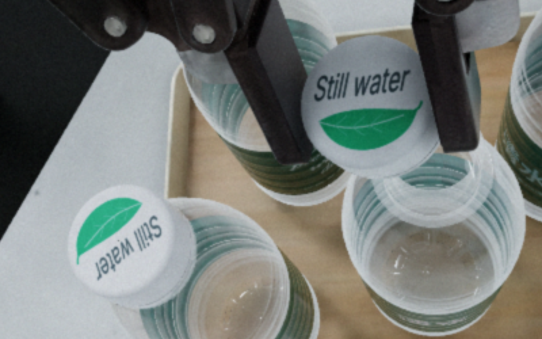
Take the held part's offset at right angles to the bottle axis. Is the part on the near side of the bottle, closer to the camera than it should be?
No

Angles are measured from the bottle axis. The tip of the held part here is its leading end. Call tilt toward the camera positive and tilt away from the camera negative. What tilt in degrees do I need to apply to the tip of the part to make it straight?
+9.9°

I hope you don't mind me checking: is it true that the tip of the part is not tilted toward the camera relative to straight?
Yes

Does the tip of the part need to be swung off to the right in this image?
No.

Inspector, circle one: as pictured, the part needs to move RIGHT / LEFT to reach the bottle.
Right
